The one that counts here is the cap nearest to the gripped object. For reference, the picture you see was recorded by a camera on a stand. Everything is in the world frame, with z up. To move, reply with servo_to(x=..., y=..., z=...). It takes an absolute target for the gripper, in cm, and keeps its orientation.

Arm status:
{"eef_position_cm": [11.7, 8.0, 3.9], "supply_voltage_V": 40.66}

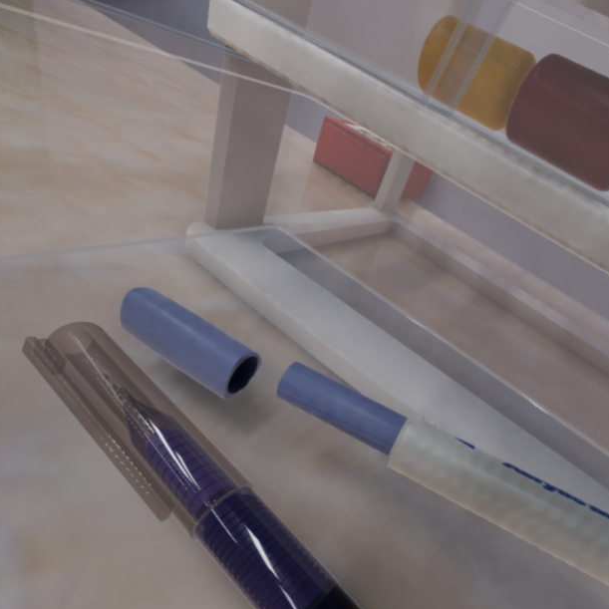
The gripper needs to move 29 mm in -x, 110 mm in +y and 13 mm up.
servo_to(x=8.8, y=19.0, z=5.2)
